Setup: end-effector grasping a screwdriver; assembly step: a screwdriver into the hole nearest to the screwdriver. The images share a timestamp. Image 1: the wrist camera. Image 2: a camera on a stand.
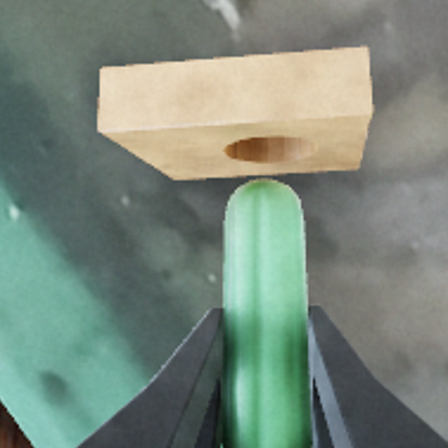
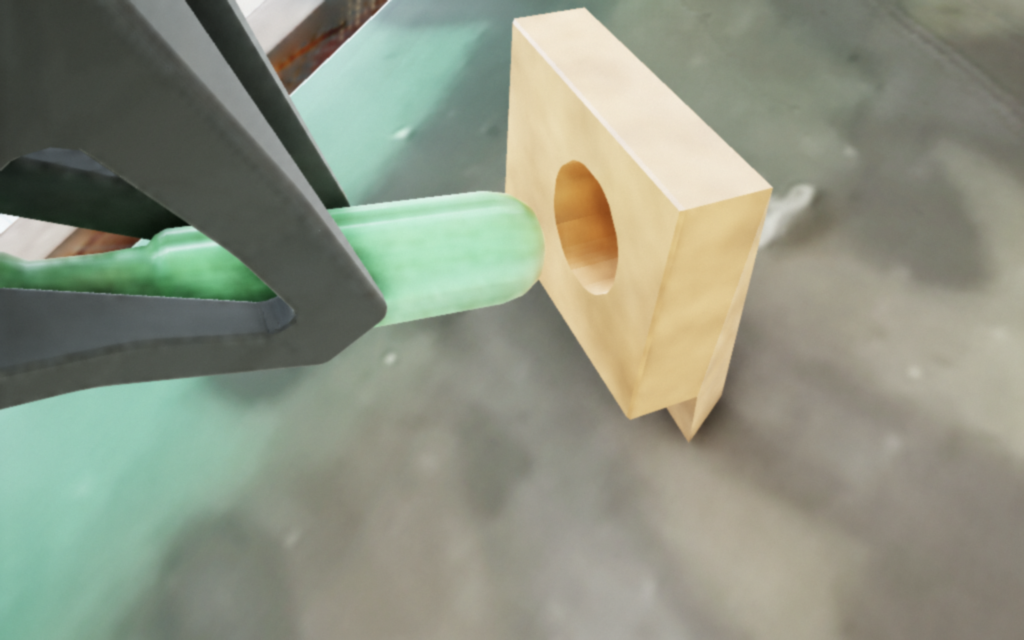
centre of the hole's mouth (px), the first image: (271, 150)
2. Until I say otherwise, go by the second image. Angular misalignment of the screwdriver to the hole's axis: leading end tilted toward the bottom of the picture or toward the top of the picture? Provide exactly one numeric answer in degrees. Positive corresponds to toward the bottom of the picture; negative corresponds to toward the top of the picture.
5
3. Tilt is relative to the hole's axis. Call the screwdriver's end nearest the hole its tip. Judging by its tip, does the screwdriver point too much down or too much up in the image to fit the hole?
down
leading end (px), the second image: (536, 241)
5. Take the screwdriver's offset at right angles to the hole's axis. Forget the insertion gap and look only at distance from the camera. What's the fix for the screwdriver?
Move it toward the camera.
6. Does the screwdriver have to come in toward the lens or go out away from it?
in
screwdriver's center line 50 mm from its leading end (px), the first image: (267, 398)
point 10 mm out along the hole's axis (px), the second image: (531, 242)
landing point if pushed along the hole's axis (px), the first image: (263, 153)
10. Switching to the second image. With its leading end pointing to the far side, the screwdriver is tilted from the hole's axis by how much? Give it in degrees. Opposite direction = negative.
5
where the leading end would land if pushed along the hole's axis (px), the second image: (576, 231)
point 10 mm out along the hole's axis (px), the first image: (272, 189)
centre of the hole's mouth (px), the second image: (583, 229)
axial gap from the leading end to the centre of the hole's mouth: 8 mm
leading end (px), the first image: (263, 183)
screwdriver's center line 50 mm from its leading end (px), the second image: (238, 286)
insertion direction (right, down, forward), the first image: [-0.04, -0.98, 0.21]
